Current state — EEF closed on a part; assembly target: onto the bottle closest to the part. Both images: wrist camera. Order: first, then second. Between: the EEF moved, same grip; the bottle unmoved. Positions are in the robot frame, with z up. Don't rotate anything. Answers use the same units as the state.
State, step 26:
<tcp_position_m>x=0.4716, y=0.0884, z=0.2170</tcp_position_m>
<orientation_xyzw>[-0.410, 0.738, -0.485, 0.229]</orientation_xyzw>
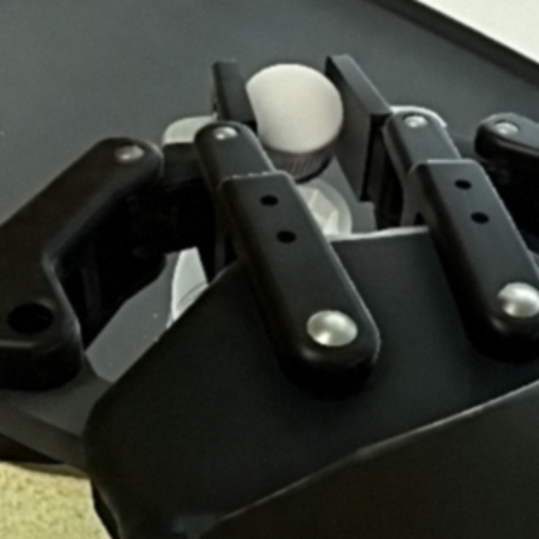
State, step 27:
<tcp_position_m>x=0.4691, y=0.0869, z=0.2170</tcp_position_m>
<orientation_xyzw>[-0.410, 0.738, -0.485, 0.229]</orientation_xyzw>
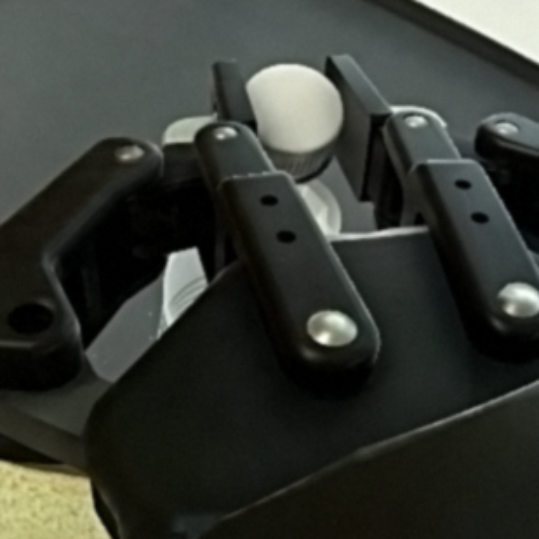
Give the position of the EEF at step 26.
x=0.4716, y=0.0884, z=0.2170

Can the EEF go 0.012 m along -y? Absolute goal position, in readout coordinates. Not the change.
x=0.4691, y=0.0749, z=0.2170
